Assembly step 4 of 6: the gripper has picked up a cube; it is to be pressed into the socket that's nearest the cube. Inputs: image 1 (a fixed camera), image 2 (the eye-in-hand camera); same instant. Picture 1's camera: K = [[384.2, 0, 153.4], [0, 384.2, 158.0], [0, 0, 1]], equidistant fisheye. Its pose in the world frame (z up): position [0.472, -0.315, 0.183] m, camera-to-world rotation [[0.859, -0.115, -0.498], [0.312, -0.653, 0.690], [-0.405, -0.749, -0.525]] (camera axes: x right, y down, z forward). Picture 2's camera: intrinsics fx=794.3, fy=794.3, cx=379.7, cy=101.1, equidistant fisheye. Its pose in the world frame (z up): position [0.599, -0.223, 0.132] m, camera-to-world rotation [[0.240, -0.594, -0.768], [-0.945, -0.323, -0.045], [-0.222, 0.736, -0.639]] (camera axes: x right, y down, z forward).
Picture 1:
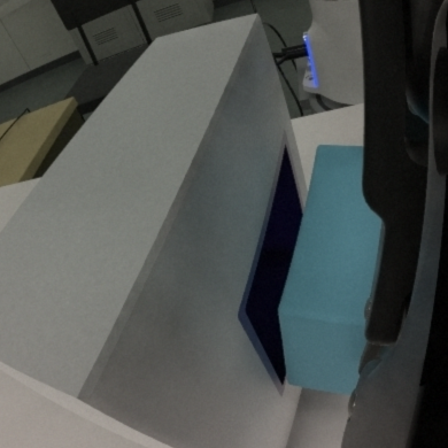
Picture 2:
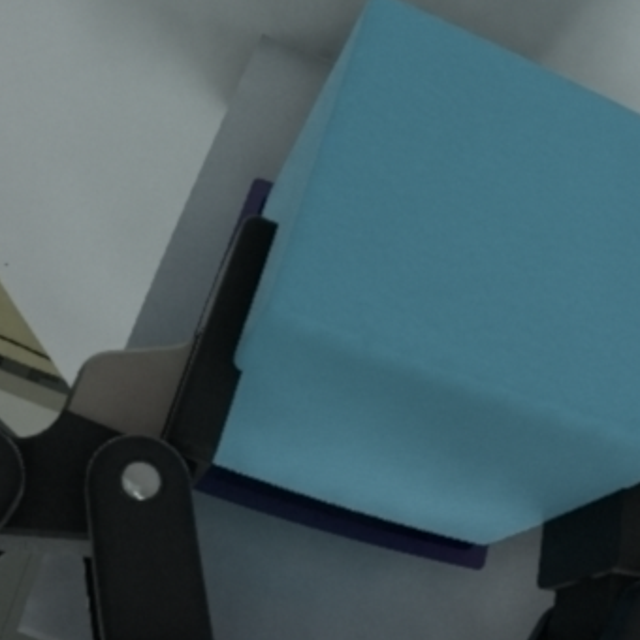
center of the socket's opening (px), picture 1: [288, 272]
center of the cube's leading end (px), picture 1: [305, 273]
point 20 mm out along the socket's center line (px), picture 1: [347, 273]
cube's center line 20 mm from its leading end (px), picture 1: [365, 279]
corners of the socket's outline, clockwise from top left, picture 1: [285, 142], [311, 252], [282, 387], [244, 310]
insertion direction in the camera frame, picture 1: [-0.84, 0.07, 0.55]
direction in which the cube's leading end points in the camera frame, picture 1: [-0.85, -0.04, 0.52]
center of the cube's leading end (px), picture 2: [371, 363]
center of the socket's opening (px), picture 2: [361, 369]
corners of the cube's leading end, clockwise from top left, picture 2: [270, 189], [517, 288], [486, 547], [177, 451]
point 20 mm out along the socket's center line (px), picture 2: [393, 338]
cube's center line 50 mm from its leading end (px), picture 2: [495, 237]
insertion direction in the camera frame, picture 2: [-0.31, 0.57, 0.76]
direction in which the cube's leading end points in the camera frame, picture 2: [-0.37, 0.62, 0.69]
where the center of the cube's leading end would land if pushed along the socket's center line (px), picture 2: [362, 372]
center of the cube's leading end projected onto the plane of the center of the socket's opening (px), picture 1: [288, 272]
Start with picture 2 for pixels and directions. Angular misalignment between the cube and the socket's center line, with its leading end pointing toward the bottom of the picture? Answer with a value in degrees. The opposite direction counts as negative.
+5.0
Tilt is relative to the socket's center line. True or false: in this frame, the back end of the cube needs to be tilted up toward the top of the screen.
False
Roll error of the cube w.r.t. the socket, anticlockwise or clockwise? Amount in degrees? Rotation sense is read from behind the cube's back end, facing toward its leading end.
0.0 deg
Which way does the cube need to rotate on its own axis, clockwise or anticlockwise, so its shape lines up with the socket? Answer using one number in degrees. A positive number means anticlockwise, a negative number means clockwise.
0.0
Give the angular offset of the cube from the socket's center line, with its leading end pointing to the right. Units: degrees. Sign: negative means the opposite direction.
-4.3
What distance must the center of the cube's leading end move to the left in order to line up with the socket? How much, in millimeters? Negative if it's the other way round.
0
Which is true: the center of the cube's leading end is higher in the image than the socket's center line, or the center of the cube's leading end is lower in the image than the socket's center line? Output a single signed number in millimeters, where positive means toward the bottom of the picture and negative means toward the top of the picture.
+1
